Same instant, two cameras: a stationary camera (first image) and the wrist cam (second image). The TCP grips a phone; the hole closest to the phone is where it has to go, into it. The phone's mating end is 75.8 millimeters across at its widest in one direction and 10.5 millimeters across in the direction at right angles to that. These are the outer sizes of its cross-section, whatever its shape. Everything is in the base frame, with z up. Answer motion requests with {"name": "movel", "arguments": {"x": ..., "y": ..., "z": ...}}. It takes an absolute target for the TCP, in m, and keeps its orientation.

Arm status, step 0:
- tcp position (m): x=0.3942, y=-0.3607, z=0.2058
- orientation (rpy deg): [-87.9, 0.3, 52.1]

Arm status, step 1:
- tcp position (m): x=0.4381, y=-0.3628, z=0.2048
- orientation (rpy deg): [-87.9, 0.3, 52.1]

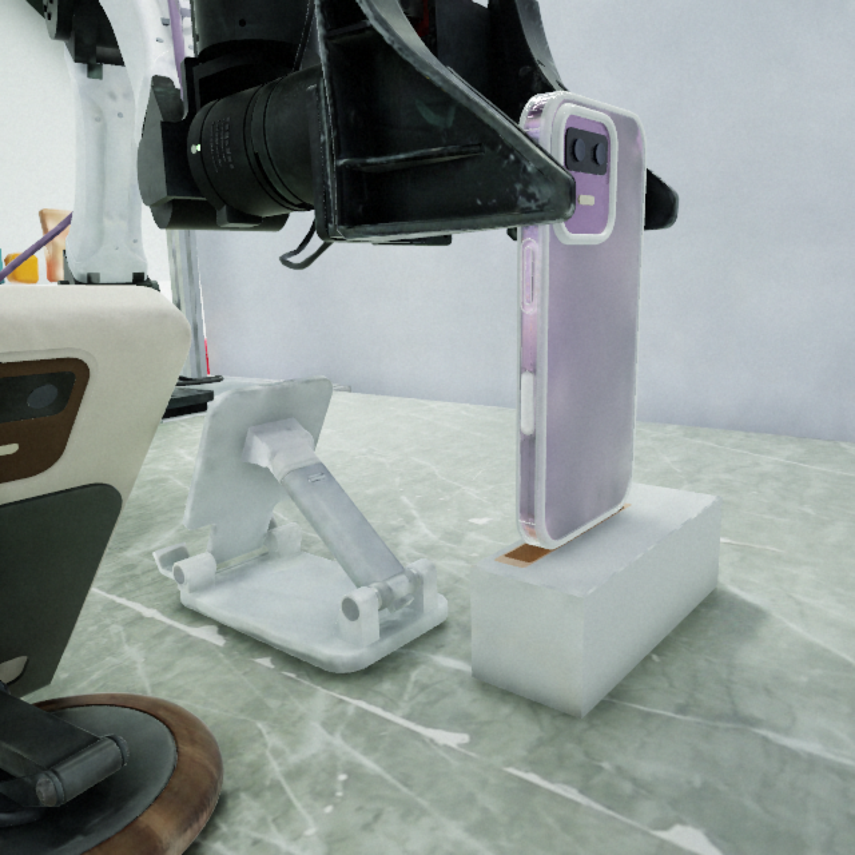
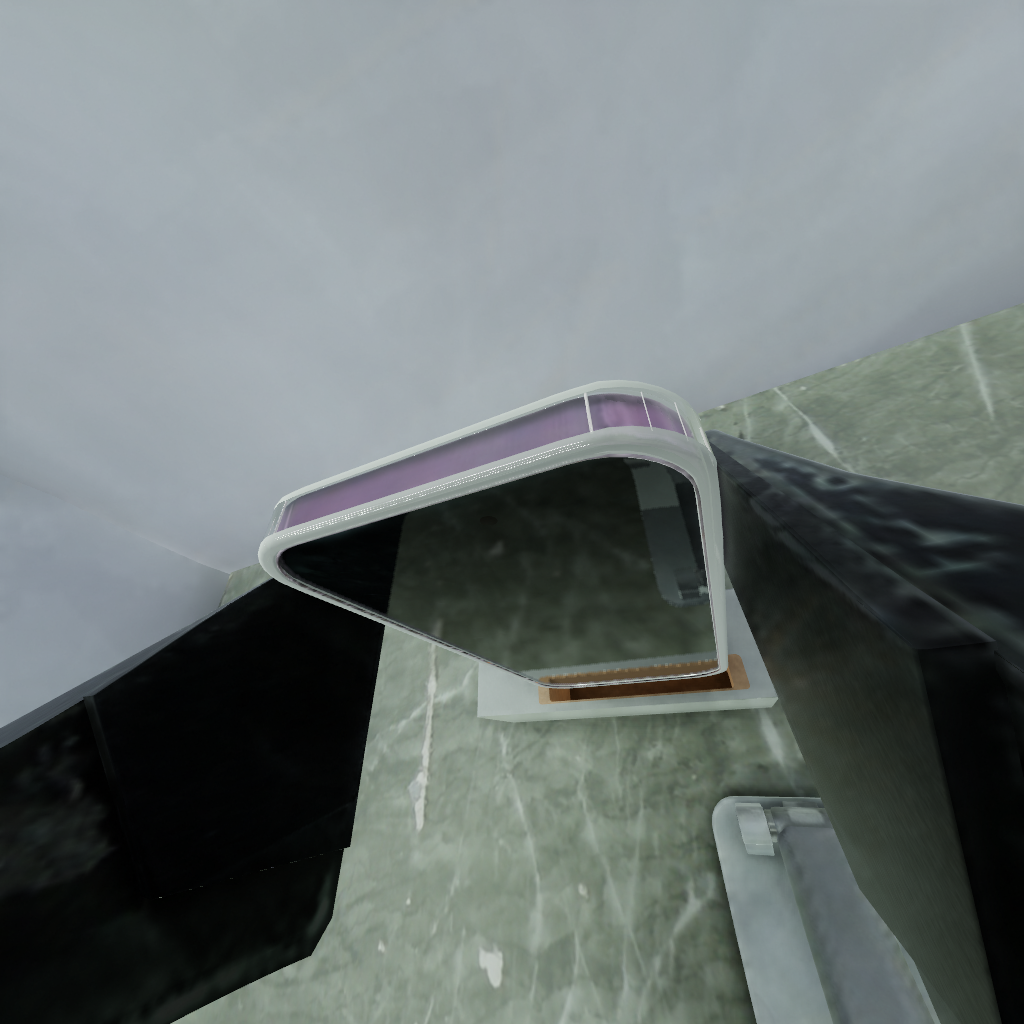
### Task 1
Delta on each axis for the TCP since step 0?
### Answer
x=0.0439, y=-0.0021, z=-0.0010
